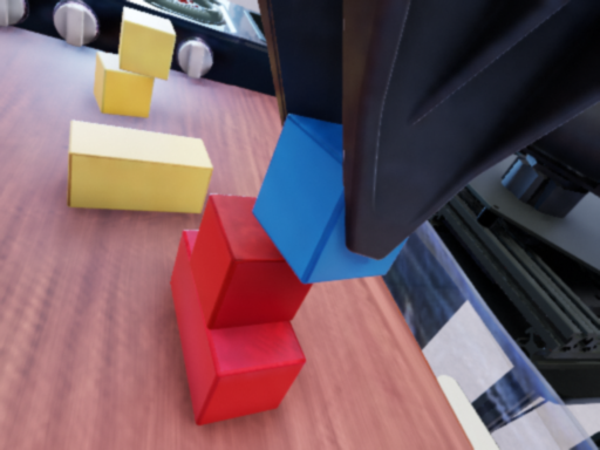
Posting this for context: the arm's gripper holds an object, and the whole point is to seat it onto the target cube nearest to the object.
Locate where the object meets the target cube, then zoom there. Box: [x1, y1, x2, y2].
[150, 110, 490, 450]
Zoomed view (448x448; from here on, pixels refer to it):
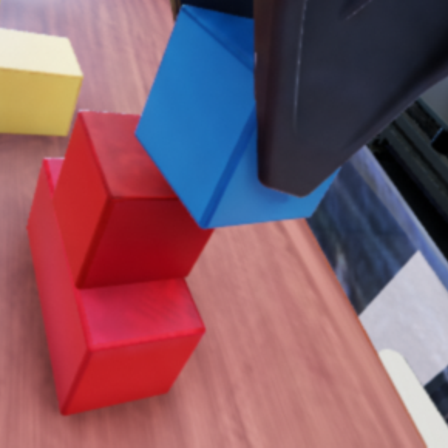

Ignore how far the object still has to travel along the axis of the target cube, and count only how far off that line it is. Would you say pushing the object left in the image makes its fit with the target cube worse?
No

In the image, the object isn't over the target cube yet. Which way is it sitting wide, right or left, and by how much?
Right, 14.9 mm

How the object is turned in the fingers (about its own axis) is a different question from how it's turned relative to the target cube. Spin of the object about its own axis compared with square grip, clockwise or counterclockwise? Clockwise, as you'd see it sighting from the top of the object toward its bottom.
counterclockwise

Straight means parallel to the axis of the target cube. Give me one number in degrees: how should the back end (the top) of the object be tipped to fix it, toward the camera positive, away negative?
+5°

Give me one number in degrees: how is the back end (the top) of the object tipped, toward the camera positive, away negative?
-5°

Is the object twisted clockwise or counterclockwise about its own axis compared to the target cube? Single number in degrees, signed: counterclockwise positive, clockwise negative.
6

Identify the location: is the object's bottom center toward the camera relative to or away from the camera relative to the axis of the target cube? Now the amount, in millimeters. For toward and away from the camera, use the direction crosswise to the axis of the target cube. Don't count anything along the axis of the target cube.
toward, 7.6 mm

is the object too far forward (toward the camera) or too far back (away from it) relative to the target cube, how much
too far forward, 7.6 mm

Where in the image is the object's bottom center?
(220, 176)

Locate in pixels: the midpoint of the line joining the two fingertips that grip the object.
(240, 141)

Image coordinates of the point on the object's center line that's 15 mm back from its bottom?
(249, 115)

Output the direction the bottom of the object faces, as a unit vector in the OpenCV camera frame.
[-0.35, 0.81, 0.47]

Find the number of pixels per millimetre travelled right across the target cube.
4.4

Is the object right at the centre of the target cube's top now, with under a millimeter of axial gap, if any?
no

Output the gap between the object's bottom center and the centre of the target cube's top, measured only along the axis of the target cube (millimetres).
6.6 mm

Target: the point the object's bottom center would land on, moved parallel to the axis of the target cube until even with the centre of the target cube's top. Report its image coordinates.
(209, 199)
